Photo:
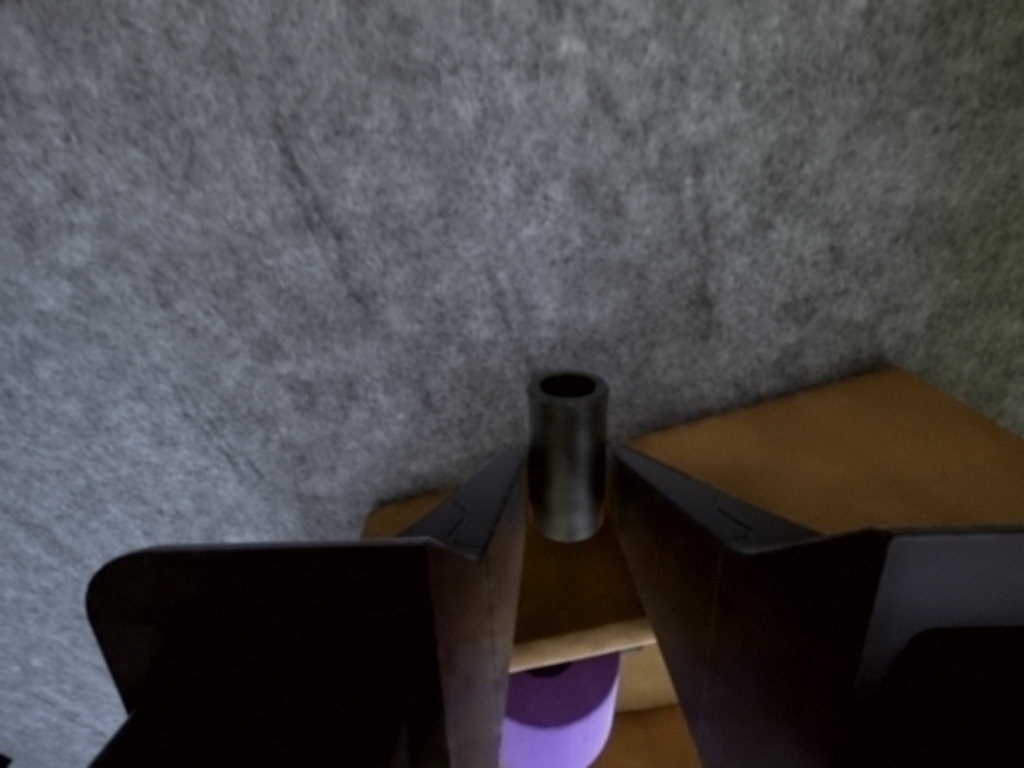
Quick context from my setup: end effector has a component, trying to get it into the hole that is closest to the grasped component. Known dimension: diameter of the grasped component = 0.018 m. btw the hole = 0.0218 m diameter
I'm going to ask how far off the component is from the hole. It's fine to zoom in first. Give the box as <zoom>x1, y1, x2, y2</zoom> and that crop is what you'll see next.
<zoom>430, 210, 950, 730</zoom>
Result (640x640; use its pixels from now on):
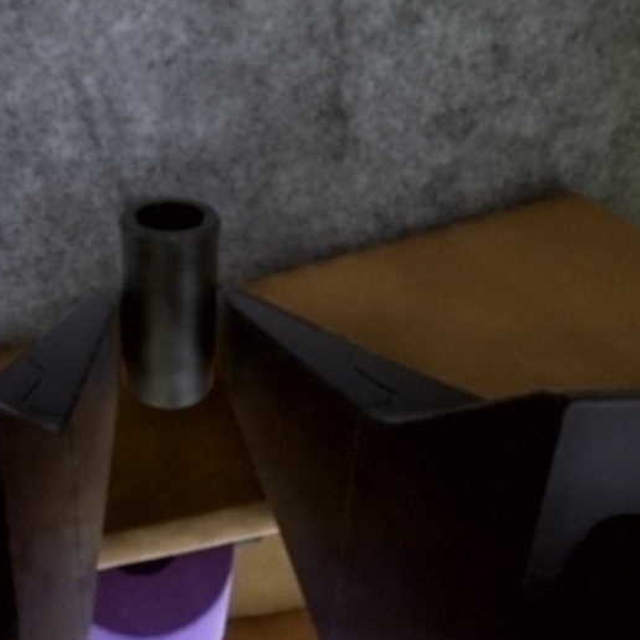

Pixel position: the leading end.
(166, 377)

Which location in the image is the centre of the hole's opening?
(138, 529)

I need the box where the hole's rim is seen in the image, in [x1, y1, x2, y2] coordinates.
[96, 490, 181, 575]

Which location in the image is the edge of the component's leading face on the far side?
(166, 349)

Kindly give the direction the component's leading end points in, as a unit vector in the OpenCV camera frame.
[0.04, 0.91, 0.41]

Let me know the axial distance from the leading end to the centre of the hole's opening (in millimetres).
56 mm

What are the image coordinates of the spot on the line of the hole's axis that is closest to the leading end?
(139, 369)

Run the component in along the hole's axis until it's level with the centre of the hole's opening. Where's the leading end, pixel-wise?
(160, 539)

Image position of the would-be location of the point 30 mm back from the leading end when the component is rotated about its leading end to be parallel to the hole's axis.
(172, 253)

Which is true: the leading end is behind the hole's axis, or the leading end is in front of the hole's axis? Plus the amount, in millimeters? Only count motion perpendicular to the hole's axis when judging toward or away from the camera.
In front, 2 mm

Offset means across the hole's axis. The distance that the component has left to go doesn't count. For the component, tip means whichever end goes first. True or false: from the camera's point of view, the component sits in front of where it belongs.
True

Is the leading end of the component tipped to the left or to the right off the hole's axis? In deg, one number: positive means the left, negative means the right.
-1

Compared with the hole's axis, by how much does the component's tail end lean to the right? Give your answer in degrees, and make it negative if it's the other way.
-1

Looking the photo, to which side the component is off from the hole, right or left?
Right

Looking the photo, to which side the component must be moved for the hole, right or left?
Left

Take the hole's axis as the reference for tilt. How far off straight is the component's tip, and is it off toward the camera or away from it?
5°, toward the camera

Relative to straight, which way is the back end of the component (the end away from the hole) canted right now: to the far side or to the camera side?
Far side
